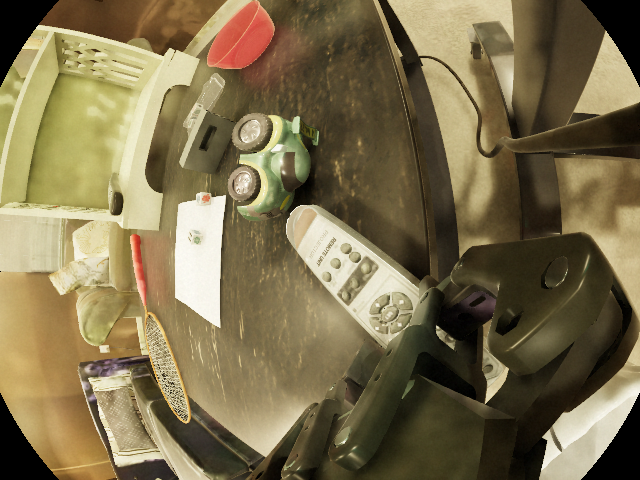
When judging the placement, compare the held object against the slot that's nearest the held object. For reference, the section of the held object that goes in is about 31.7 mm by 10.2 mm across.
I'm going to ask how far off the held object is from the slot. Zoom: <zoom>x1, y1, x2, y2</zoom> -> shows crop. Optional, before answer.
<zoom>90, 70, 420, 400</zoom>
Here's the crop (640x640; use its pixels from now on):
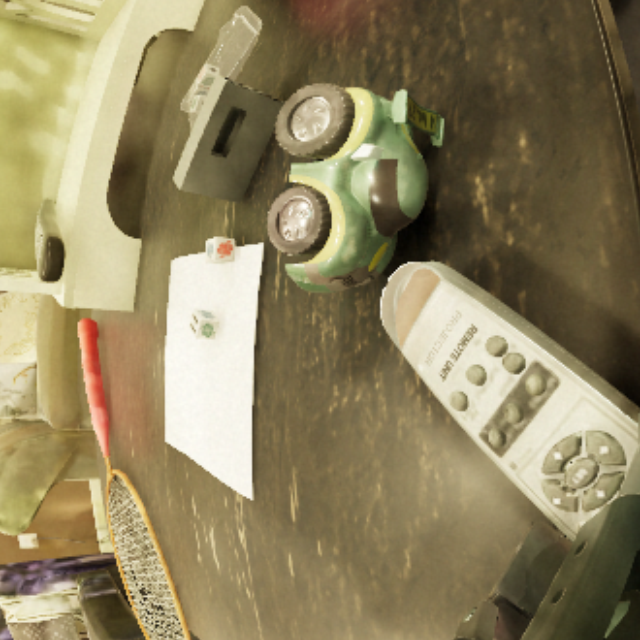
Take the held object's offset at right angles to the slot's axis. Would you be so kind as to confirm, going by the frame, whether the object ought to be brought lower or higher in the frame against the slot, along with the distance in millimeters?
Higher, 3.4 mm
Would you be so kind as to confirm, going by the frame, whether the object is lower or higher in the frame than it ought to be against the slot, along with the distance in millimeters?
Lower, 3.4 mm
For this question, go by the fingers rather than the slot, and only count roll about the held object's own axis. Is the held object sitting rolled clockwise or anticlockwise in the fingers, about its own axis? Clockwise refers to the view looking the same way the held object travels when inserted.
Anticlockwise
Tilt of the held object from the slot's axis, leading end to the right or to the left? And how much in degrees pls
4 degrees left
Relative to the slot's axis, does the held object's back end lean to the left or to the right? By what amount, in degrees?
4 degrees right
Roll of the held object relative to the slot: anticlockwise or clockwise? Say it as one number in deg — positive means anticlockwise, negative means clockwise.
10
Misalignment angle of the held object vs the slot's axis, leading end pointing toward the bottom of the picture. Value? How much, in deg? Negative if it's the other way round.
-7
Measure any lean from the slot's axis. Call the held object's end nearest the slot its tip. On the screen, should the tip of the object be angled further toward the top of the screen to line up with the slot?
No
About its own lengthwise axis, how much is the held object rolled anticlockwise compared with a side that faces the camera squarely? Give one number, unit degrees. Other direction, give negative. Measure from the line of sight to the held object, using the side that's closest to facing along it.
30
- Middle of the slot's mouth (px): (228, 132)
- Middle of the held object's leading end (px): (394, 283)
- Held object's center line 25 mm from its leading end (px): (441, 325)
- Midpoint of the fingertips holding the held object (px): (613, 486)
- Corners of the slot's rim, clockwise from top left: (231, 105), (247, 111), (226, 159), (209, 154)
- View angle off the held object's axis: 60 degrees
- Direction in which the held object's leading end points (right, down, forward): [-0.70, -0.61, 0.37]
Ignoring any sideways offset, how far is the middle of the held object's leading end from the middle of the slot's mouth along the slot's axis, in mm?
Unclear from this far: about 160 to 193 mm. A closer look would settle it.
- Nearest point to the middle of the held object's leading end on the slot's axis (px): (390, 278)
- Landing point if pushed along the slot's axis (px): (231, 136)
